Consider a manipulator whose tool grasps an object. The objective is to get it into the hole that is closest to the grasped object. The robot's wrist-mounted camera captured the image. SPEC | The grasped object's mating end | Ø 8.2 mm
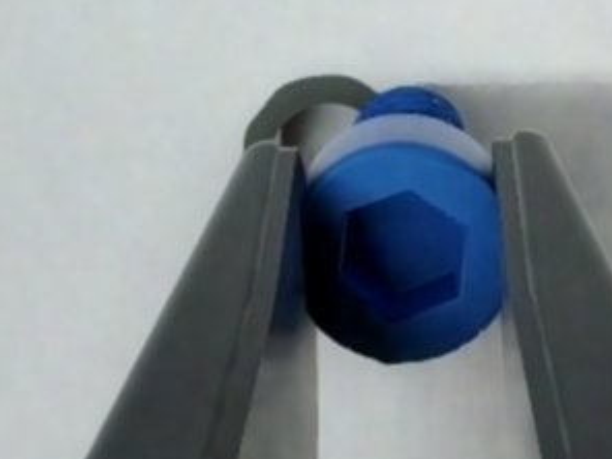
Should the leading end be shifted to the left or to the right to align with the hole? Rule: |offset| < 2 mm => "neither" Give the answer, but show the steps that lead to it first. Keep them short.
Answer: Leading end at [408, 141], hole at [330, 164]
Gap along the axis ≈ 1.2 mm
Pushed straight in, it lands at [408, 138]
Its miss has a component of 78.0 px to the right
Scale that way ≈ 13.97 px/mm
Offset = 78.0 / 13.97 = 5.6 mm
Final answer: left
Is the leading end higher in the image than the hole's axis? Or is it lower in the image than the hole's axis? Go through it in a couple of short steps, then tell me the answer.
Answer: Leading end at [408, 141], hole at [330, 164]
Gap along the axis ≈ 1.2 mm
Pushed straight in, it lands at [408, 138]
Its miss has a component of 26.7 px toward the top of the picture
Scale that way ≈ 13.77 px/mm
Offset = 26.7 / 13.77 = 1.9 mm
Final answer: higher
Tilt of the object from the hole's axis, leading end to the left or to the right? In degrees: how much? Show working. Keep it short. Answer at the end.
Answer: Leading end at [408, 141]
20 mm back along its center line: [403, 216]
If it were straight, that would be at [403, 204]
The difference has a component of 0.2 px to the right
At about 16.65 px/mm, that's 0.2 / 16.65 = 0.0 mm
Its tail end leans asin(0.0 / 20) = 0° that way
Final answer: 0°
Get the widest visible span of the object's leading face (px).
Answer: 118
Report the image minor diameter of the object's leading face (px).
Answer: 113
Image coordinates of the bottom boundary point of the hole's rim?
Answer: [330, 224]
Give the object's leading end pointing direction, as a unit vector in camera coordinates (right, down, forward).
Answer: [0.04, -0.14, 0.99]
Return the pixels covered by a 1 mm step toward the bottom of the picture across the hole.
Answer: 13.7
